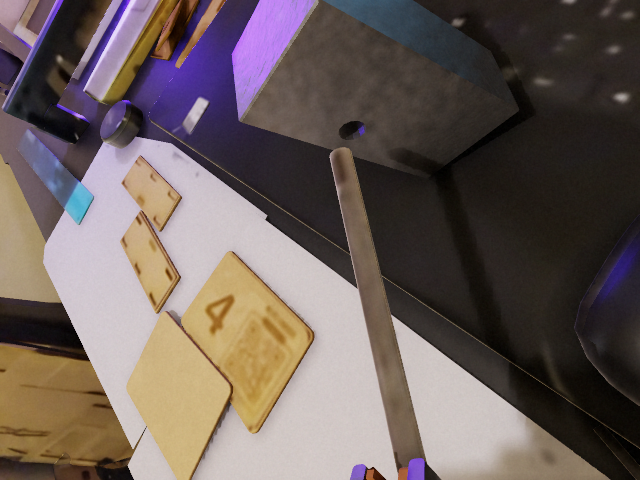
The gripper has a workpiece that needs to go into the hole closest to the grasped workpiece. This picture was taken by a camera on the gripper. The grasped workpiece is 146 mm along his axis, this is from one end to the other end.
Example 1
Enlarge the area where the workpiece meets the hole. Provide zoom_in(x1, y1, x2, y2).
zoom_in(260, 60, 430, 230)
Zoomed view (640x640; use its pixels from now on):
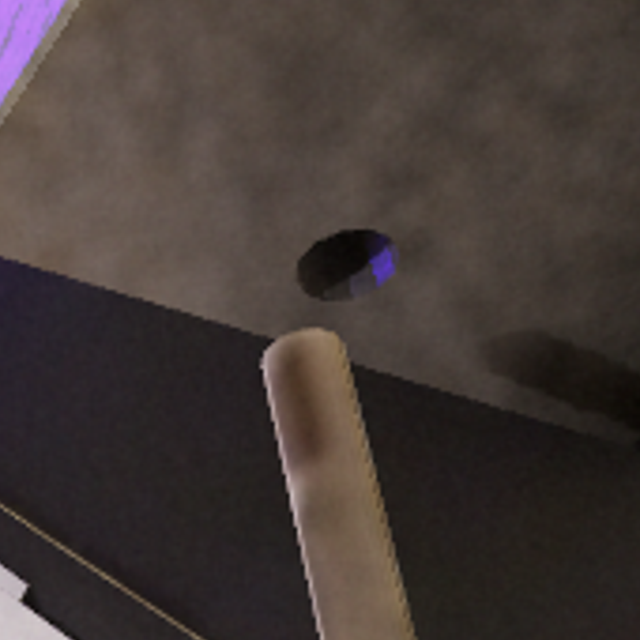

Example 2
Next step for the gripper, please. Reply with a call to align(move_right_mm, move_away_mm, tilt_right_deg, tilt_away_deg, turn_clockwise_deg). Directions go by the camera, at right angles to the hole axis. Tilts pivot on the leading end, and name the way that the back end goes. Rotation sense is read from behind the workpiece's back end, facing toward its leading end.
align(6.2, 5.1, 0, -1, 0)

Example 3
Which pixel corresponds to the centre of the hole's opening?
(347, 266)

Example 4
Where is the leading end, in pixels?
(302, 354)

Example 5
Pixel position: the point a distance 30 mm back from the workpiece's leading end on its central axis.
(367, 635)

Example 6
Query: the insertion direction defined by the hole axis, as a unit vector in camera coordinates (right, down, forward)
[-0.17, -0.89, 0.42]

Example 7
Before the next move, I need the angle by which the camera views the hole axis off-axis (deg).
51°

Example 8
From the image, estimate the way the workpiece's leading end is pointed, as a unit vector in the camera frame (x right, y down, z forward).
[-0.17, -0.90, 0.41]

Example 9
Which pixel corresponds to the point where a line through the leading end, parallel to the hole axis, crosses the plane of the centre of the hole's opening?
(278, 250)

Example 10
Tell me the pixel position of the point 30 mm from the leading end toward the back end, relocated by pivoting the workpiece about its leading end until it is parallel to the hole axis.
(367, 632)
